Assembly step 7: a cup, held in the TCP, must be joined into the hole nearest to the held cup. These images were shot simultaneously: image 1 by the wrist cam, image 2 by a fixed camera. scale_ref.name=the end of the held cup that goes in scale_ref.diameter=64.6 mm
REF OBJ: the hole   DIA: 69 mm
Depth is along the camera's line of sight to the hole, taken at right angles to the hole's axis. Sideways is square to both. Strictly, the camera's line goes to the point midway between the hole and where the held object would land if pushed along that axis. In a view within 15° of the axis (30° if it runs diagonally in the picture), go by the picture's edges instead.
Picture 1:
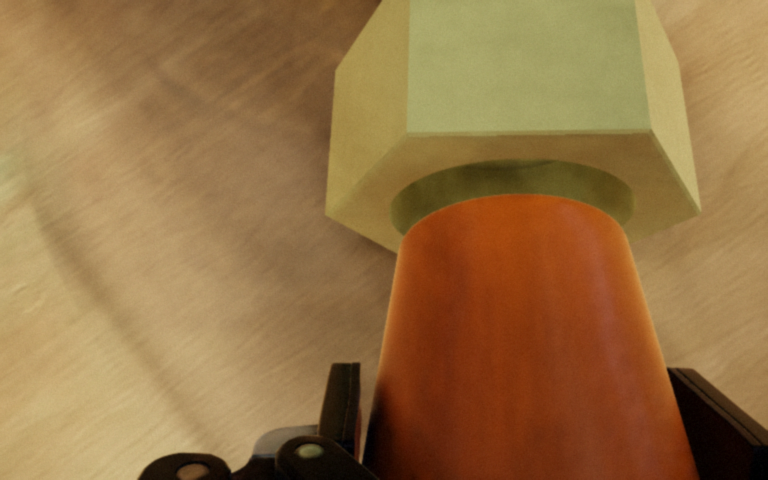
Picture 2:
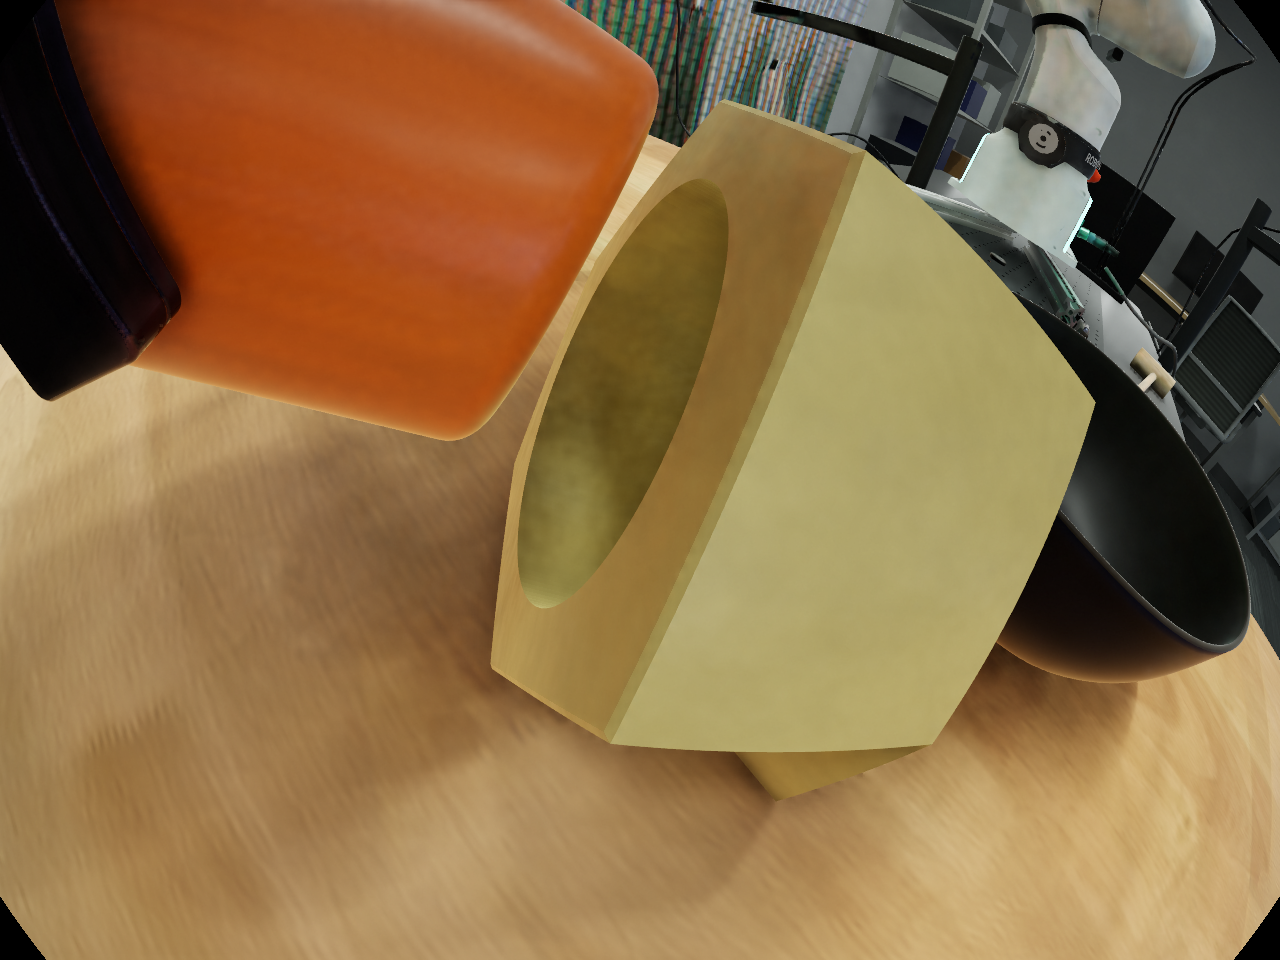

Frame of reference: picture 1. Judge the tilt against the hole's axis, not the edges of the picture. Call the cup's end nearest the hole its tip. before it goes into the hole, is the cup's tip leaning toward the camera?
no

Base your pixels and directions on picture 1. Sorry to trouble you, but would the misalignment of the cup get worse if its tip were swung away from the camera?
Yes

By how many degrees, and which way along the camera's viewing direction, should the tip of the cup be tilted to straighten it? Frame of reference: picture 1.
4° toward the camera

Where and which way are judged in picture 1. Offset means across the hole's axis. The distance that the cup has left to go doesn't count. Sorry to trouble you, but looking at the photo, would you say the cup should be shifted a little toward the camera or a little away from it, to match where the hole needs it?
away
